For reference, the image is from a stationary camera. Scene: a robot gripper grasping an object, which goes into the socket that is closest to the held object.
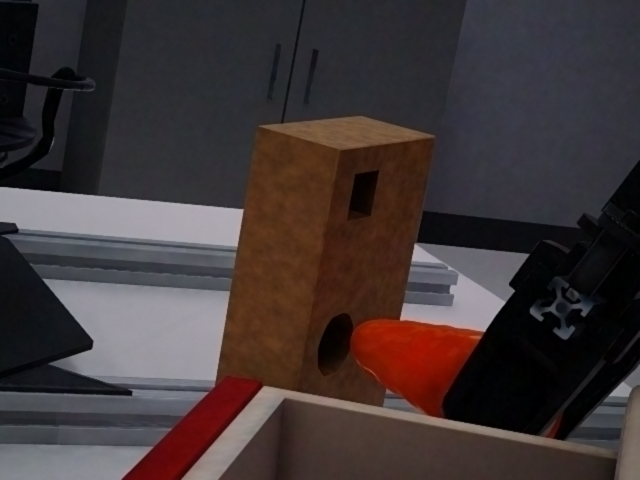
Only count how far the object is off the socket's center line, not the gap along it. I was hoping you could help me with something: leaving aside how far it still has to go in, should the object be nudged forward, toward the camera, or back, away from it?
back
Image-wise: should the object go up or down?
Down
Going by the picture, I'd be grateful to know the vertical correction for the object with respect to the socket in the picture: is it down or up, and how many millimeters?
Down, 4 mm
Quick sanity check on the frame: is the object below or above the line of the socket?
Above
